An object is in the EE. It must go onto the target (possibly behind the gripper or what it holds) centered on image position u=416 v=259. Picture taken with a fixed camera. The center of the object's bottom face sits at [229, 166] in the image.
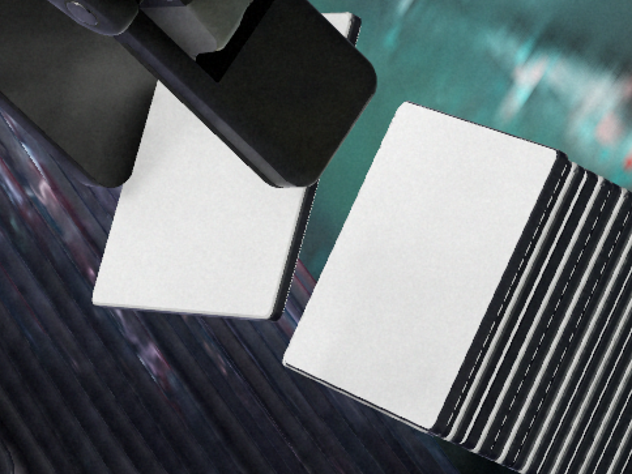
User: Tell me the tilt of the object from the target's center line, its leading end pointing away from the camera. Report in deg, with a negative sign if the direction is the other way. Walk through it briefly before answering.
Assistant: If it were straight, the object would be seen about 62° from end-on
It's seen about 58° from end-on
Its tail end leans 62 - 58 = 4° towards the camera, so its leading end points away from the camera
Answer: 4
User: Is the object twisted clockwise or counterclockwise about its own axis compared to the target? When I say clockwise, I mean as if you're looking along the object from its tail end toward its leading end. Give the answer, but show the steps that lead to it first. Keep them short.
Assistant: Across its leading end, its midline runs from [188, 315] to [269, 19]
Matched to the target, that would run from [173, 311] to [285, 21]
So it's rolled about 11° counterclockwise
Answer: counterclockwise
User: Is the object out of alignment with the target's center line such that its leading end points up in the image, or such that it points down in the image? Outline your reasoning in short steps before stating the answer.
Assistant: Leading end at [229, 166]
10 mm back along its center line: [174, 145]
If it were straight, that would be at [174, 140]
The difference has a component of 4.8 px down in the image
At about 6.94 px/mm, that's 4.8 / 6.94 = 0.7 mm
Its tail end leans asin(0.7 / 10) = 4° that way, so its leading end points up in the image
Answer: up
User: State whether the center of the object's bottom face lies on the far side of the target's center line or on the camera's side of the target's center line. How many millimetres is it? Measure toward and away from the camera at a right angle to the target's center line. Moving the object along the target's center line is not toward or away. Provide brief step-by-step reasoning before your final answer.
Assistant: Leading end at [229, 166], target at [416, 259]
Gap along the axis ≈ 35.5 mm
Pushed straight on, it lands at [417, 257]
Its miss has a component of 0.7 px towards the camera
Scale that way ≈ 3.43 px/mm
Offset = 0.7 / 3.43 = 0.2 mm
Answer: camera's side, 0.2 mm
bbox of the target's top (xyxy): [280, 97, 561, 434]
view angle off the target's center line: 59°
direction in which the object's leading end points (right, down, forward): [0.77, 0.28, 0.58]
